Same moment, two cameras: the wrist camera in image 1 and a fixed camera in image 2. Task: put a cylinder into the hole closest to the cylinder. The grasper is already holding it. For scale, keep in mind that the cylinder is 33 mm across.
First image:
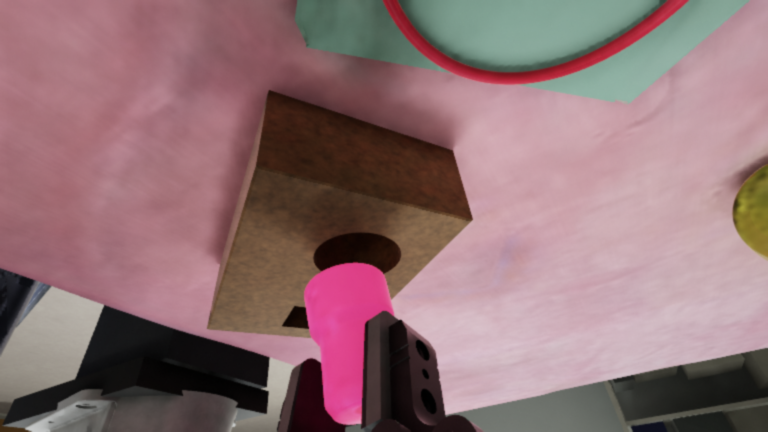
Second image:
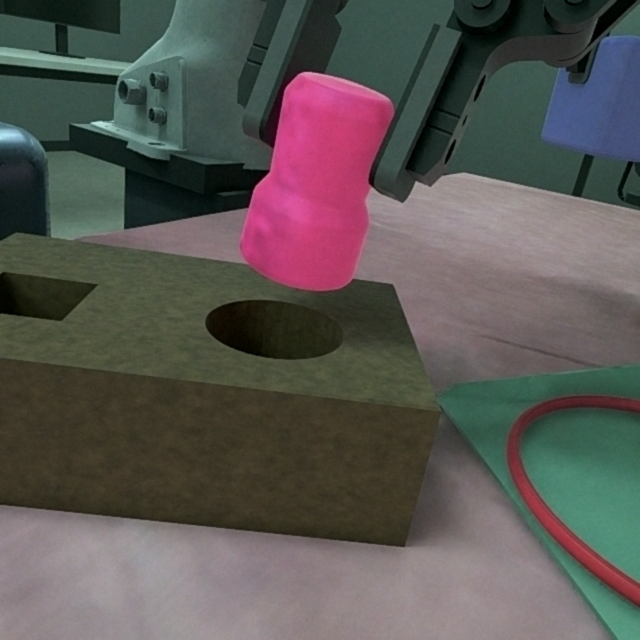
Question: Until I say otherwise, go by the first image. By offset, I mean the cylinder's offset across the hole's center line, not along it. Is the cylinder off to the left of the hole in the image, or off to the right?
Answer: It's off to the left.
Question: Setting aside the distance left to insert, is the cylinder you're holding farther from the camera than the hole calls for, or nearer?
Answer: Nearer
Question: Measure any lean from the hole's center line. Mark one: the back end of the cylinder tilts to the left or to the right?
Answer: right
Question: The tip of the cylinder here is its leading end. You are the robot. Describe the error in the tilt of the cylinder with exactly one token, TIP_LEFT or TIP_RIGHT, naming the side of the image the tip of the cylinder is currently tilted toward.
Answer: TIP_LEFT
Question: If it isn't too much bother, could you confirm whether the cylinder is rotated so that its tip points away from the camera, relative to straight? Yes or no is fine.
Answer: Yes
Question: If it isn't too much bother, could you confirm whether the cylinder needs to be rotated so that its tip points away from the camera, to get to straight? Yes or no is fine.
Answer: No
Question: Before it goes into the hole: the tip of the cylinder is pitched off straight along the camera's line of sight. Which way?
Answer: Away from the lens
